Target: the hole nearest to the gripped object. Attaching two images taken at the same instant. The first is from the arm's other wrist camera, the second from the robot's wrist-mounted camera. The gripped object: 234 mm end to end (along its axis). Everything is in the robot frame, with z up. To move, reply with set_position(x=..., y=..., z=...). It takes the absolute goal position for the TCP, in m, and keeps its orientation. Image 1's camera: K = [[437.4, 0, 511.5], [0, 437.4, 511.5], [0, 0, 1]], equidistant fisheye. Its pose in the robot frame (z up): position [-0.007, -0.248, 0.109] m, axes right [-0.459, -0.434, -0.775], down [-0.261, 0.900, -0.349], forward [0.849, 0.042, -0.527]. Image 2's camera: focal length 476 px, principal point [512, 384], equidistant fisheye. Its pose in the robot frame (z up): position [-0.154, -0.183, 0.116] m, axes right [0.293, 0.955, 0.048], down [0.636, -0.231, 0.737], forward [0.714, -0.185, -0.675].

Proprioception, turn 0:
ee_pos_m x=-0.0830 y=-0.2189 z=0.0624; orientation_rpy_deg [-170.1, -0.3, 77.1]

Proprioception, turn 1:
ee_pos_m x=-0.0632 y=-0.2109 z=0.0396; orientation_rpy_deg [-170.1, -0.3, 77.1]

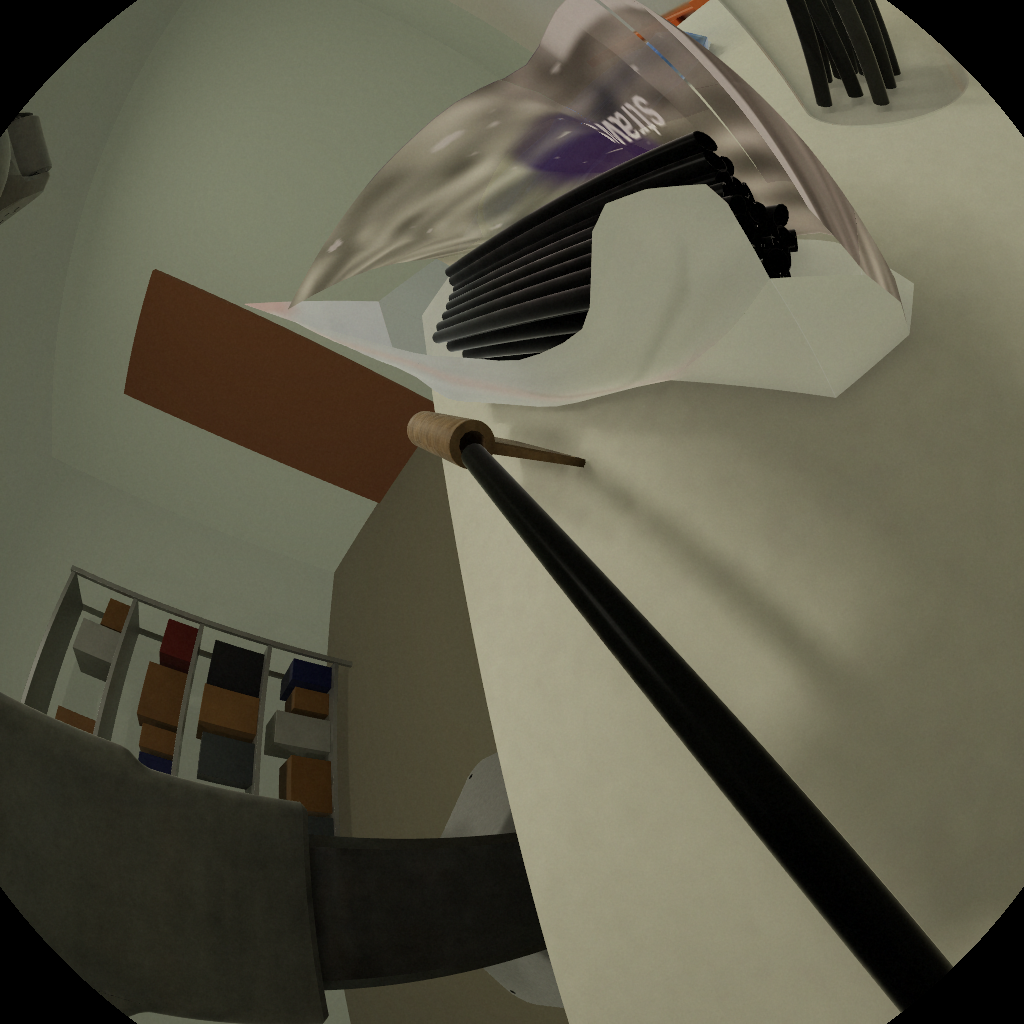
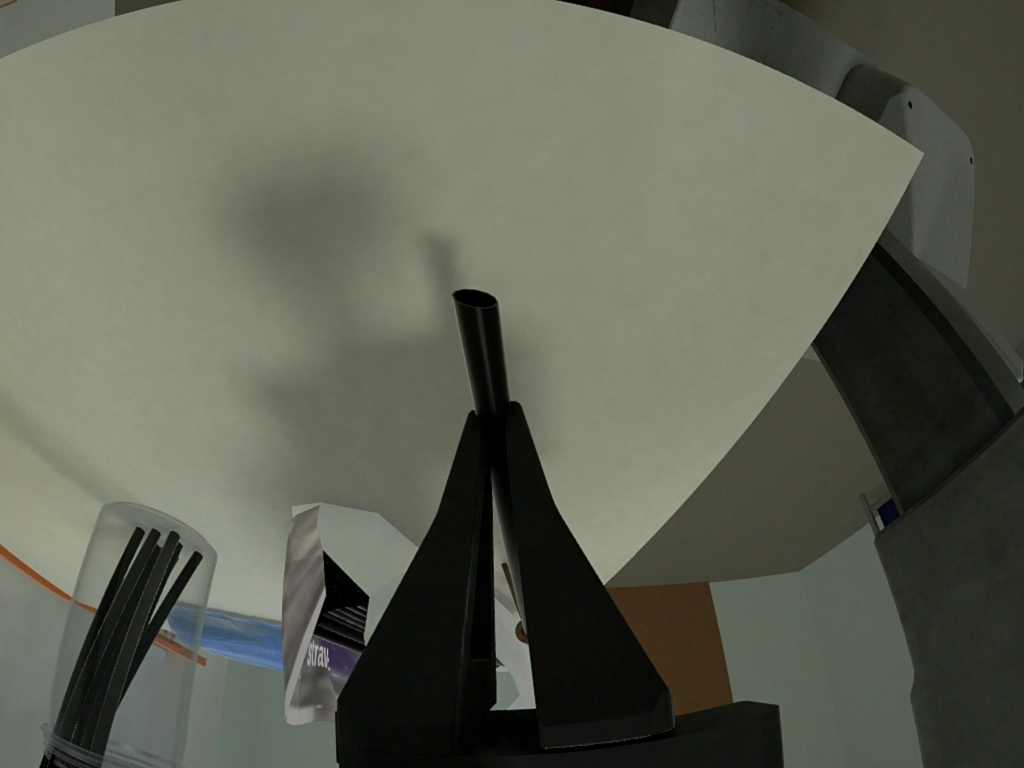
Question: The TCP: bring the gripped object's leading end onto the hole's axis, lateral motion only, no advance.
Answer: set_position(x=-0.0632, y=-0.2144, z=0.0382)
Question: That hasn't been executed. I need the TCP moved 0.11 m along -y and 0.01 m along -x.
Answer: set_position(x=-0.0732, y=-0.3209, z=0.0396)
